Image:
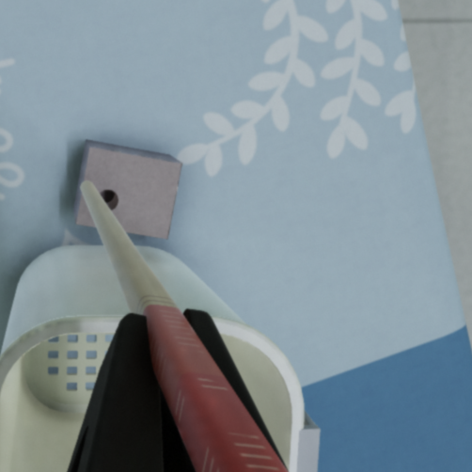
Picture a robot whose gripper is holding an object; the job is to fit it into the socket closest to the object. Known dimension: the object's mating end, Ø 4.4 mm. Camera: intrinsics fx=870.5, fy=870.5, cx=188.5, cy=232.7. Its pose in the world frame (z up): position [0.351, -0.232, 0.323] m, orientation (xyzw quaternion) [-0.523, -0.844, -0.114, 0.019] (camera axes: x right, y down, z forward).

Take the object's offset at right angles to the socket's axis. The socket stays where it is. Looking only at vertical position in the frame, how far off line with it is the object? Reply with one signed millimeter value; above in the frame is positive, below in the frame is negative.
+5.6 mm
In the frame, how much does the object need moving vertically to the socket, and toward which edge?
5.6 mm, toward the bottom edge
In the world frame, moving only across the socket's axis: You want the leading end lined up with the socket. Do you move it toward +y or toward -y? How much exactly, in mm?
8.5 mm +y
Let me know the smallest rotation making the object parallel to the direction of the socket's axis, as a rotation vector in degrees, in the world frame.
[2, 1, 0]
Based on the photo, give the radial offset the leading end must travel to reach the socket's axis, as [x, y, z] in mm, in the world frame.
[1.9, 8.5, 0.0]
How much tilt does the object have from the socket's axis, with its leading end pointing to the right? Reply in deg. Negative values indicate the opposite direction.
-2
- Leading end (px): (87, 187)
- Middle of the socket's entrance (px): (107, 200)
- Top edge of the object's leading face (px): (86, 180)
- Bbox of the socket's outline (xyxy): [96, 189, 118, 210]
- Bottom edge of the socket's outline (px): (107, 211)
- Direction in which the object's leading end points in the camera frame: [-0.18, -0.17, 0.97]
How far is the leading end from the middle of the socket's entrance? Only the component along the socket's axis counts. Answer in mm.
Unclear from nearly end-on: about 0 to 26 mm. A look from the side would help.
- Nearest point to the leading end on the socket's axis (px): (109, 204)
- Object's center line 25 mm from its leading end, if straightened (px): (90, 198)
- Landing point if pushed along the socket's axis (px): (85, 183)
